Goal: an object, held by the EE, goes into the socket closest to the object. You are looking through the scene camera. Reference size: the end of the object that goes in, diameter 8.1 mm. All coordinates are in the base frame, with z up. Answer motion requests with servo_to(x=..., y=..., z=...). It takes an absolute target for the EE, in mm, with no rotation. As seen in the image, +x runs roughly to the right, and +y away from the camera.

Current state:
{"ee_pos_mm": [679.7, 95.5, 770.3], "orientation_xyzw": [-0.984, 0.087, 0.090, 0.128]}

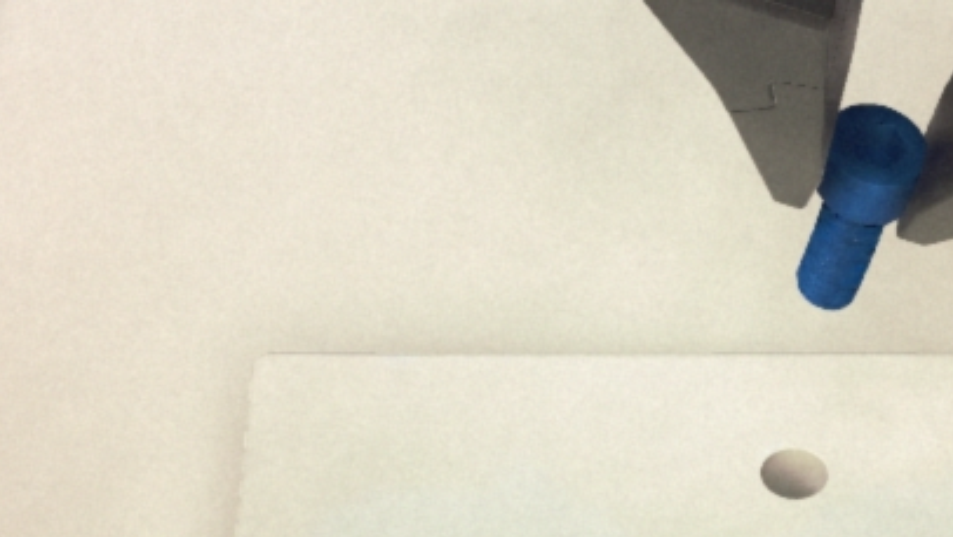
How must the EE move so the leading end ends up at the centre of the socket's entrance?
servo_to(x=677.8, y=95.0, z=735.0)
